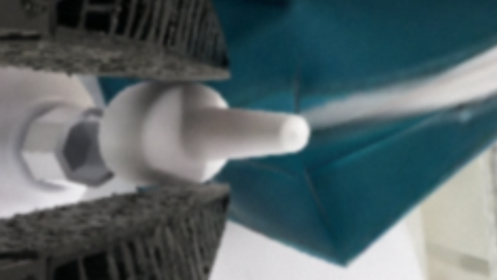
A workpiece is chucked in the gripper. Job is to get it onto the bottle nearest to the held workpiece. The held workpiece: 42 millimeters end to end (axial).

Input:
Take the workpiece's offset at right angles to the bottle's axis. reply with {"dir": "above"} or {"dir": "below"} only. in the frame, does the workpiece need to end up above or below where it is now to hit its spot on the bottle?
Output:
{"dir": "below"}
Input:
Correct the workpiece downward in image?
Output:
Yes
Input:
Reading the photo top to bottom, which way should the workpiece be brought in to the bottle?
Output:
Toward the bottom
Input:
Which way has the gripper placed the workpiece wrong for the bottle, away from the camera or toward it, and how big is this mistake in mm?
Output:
Away from the camera, 6.7 mm.
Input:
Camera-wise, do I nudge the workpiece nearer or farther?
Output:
nearer
